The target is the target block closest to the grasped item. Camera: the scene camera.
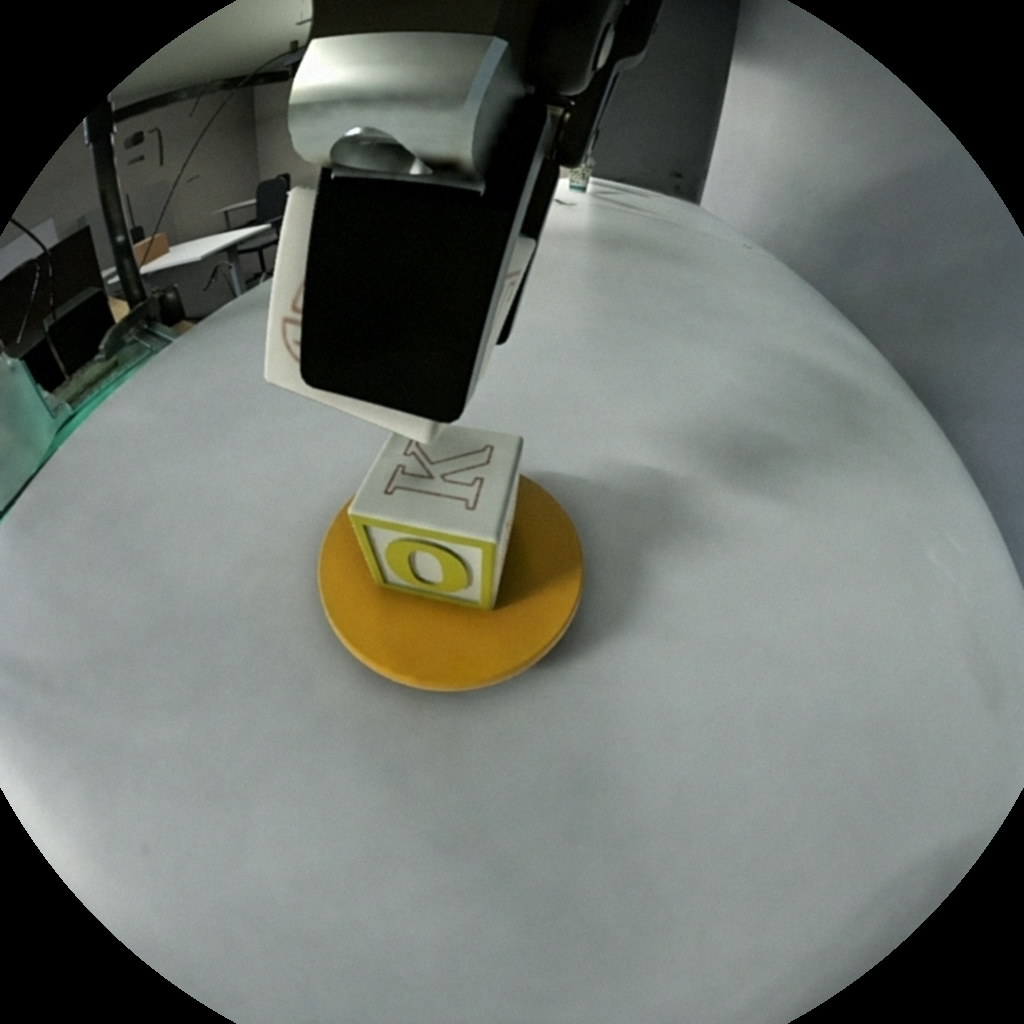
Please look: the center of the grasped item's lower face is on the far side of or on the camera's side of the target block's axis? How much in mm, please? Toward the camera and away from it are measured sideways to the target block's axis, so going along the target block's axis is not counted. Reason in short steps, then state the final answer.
Leading end at x=382, y=378, target block at x=441, y=468
Gap along the axis ≈ 20.5 mm
Pushed straight on, it lands at x=396, y=461
Its miss has a component of 12.7 px away from the camera
Scale that way ≈ 3.38 px/mm
Offset = 12.7 / 3.38 = 3.8 mm
Answer: far side, 3.8 mm
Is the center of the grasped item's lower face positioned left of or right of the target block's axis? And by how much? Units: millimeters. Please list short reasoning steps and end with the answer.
Leading end at x=382, y=378, target block at x=441, y=468
Gap along the axis ≈ 20.5 mm
Pushed straight on, it lands at x=396, y=461
Its miss has a component of 43.8 px left
Scale that way ≈ 4.82 px/mm
Offset = 43.8 / 4.82 = 9.1 mm
Answer: left, 9.1 mm
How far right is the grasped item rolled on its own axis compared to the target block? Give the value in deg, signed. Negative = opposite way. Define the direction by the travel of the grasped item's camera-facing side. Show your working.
Across its leading end, its midline runs from x=313, y=353 to x=461, y=409
Matched to the target block, that would run from x=311, y=355 to x=462, y=407
So it's rolled about 3° left
Answer: -3
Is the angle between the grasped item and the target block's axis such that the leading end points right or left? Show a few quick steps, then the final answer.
Leading end at x=382, y=378
10 mm back along its center line: x=395, y=326
If it were straight, that would be at x=376, y=327
The difference has a component of 19.0 px right
At about 6.12 px/mm, that's 19.0 / 6.12 = 3.1 mm
Its rear end leans asin(3.1 / 10) = 18° that way, so its leading end points left
Answer: left
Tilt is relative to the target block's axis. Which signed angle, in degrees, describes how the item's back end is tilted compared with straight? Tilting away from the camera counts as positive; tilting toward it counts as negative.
+5°
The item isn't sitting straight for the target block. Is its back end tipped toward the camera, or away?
Away
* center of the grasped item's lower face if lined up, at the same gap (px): x=436, y=383
